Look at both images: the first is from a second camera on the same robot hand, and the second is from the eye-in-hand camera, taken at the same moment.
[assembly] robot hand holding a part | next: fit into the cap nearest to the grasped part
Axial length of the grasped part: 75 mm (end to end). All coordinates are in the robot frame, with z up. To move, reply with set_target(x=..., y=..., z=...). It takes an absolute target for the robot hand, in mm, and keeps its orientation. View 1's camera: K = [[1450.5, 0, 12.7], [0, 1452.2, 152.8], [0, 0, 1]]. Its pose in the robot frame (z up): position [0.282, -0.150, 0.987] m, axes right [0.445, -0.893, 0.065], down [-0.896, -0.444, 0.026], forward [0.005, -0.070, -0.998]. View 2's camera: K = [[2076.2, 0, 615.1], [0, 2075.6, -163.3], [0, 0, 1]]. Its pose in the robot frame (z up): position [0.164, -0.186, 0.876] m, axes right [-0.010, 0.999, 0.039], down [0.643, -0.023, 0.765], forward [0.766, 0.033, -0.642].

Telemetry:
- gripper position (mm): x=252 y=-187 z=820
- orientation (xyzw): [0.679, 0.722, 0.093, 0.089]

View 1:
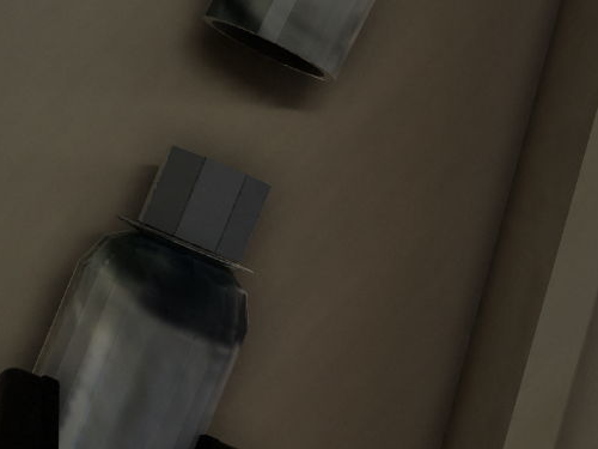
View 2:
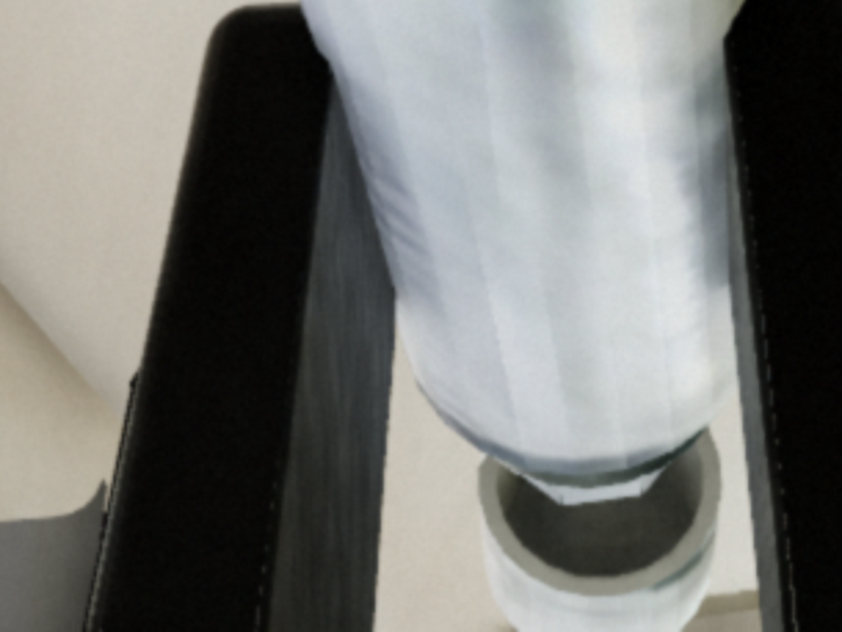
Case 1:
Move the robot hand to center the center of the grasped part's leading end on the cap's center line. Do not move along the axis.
set_target(x=252, y=-186, z=818)
